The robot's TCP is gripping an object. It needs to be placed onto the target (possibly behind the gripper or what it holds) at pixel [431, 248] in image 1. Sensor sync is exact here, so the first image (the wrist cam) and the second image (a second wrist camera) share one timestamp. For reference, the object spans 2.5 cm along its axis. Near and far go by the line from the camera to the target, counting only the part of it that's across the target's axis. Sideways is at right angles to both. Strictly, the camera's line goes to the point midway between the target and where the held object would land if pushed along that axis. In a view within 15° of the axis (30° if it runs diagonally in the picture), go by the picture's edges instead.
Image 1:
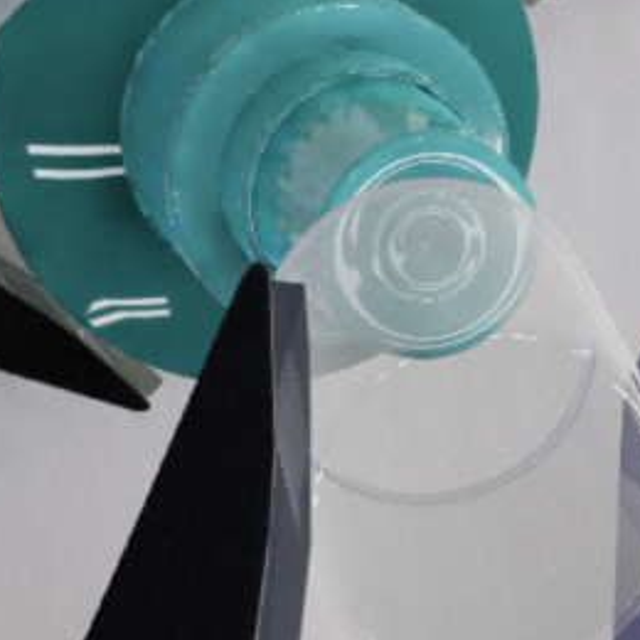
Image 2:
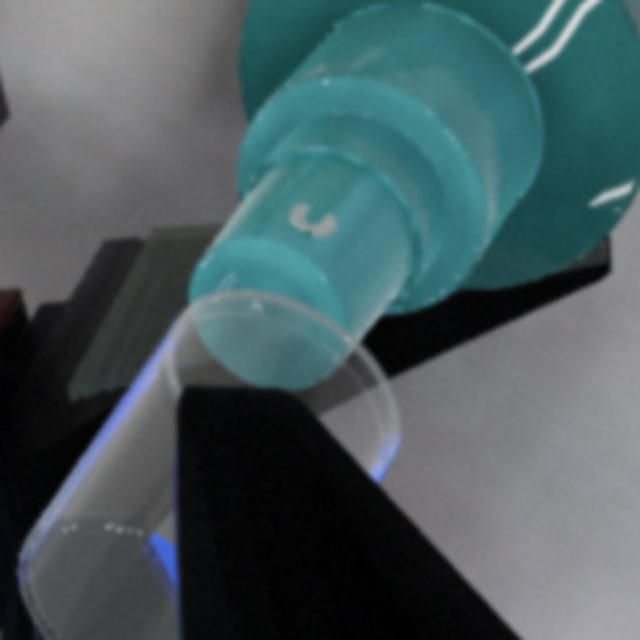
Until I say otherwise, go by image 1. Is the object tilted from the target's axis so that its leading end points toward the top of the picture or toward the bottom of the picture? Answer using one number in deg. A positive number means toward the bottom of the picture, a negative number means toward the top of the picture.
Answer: -3
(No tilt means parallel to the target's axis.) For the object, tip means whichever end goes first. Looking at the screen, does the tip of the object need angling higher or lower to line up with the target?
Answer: Lower
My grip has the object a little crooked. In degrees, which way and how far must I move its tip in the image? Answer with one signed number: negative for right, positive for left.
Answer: 8°
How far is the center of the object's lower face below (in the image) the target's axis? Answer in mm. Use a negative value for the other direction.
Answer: 5
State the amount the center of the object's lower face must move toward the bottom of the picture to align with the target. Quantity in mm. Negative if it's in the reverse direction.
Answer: -5
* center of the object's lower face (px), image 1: (429, 342)
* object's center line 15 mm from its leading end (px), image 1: (464, 436)
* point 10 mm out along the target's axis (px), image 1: (478, 290)
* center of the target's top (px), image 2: (265, 318)
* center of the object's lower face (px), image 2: (281, 392)
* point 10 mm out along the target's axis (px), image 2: (215, 383)
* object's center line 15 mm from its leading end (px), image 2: (198, 523)
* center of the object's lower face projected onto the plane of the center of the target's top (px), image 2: (300, 363)
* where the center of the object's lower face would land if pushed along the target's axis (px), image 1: (410, 322)
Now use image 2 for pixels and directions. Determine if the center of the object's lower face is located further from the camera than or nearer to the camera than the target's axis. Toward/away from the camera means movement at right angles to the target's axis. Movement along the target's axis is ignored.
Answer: further
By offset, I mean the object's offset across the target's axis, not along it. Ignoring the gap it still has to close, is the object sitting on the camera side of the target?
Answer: No
